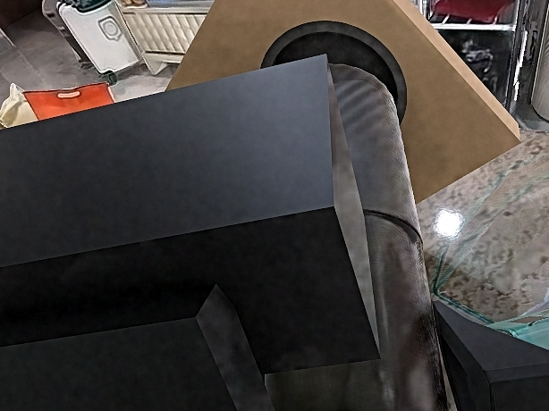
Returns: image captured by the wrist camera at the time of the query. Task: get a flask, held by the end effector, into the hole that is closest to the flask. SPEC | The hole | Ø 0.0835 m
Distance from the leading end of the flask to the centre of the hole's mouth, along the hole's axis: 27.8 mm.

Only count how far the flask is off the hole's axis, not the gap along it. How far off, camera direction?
2 mm too close to the camera.

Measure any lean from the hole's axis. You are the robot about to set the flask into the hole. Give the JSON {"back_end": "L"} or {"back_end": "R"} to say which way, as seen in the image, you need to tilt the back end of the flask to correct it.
{"back_end": "L"}

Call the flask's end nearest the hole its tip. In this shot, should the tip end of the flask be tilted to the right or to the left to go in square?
It should be tilted to the right.

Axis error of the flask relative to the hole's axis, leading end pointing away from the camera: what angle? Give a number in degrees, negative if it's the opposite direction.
-1.3
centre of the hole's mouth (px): (332, 99)
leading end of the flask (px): (330, 124)
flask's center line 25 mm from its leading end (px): (332, 154)
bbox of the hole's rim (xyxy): [268, 32, 397, 151]
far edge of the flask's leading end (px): (317, 170)
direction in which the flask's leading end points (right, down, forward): [-0.07, -0.85, 0.53]
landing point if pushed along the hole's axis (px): (337, 97)
